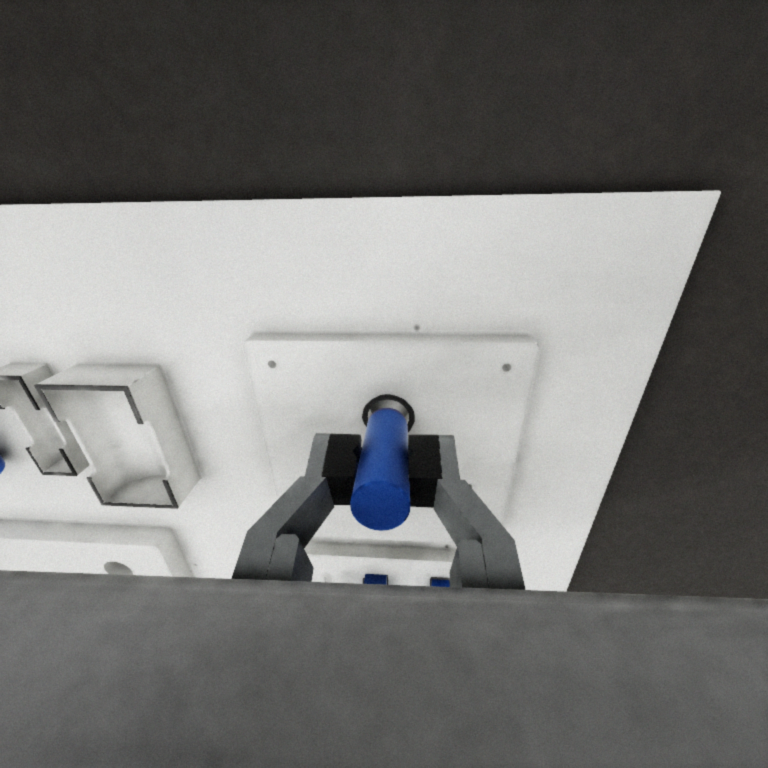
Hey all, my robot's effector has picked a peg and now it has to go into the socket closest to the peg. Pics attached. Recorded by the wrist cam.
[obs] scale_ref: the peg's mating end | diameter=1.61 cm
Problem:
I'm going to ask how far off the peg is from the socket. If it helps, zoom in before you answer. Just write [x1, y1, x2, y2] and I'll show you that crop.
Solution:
[300, 360, 490, 550]
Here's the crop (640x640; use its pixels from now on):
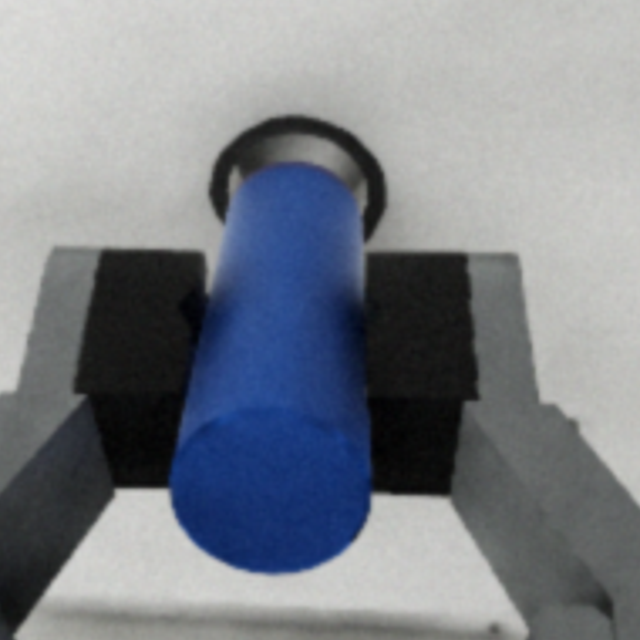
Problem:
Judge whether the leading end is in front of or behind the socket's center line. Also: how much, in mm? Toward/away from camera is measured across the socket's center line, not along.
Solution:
in front, 0.1 mm
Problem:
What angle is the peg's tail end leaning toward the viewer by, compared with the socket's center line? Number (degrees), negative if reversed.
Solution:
9
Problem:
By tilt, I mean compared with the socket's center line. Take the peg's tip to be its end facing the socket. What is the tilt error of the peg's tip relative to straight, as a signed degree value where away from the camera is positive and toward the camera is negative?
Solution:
+9°
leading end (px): (294, 221)
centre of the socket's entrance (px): (297, 193)
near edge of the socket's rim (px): (303, 133)
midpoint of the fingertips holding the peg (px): (286, 275)
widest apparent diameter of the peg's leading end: 135 px
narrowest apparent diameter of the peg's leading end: 121 px
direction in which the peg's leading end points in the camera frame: [0.05, -0.33, 0.94]
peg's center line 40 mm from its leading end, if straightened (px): (266, 481)
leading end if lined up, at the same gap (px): (294, 221)
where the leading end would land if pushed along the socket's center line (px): (297, 192)
